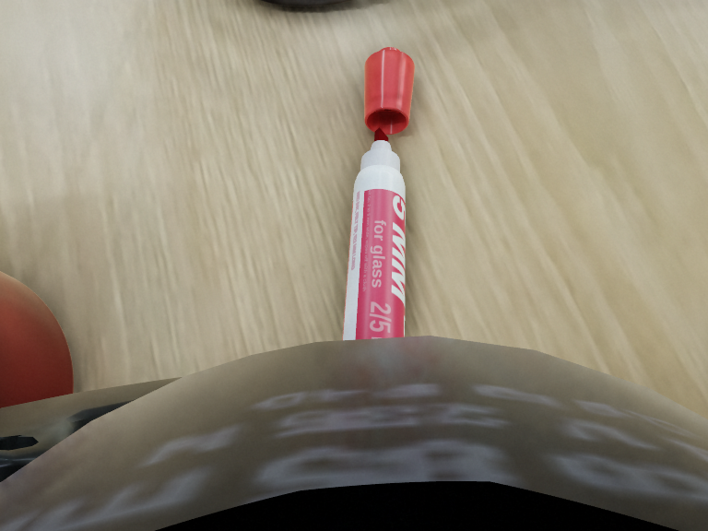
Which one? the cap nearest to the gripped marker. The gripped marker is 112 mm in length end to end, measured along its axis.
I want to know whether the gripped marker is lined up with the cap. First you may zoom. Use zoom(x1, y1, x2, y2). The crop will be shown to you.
zoom(320, 90, 440, 210)
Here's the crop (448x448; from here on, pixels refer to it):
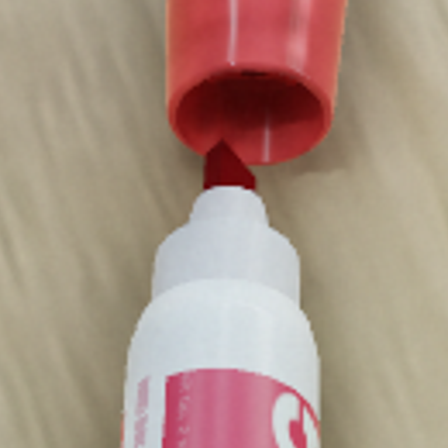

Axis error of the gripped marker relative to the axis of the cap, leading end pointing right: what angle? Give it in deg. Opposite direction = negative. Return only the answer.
-1

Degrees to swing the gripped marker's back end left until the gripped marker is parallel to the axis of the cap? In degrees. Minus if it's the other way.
1

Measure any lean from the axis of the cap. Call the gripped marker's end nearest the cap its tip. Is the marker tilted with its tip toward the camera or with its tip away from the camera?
It's tilted 6° with its tip away from the camera.

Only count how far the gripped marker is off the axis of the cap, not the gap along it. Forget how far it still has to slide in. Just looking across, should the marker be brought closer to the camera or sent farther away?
closer

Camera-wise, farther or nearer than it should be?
Farther

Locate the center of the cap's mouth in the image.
(249, 117)

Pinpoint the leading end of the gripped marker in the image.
(224, 152)

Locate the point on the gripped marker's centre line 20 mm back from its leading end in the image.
(217, 324)

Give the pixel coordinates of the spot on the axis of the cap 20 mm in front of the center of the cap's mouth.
(239, 305)

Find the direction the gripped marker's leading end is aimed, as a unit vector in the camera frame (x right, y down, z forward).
[0.05, -0.86, 0.51]

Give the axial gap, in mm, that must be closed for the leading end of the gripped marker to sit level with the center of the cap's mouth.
1.8 mm

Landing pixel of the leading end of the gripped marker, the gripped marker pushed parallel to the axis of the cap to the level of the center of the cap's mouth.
(225, 136)

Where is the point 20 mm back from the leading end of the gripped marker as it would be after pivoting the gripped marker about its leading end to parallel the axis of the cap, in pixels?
(213, 339)
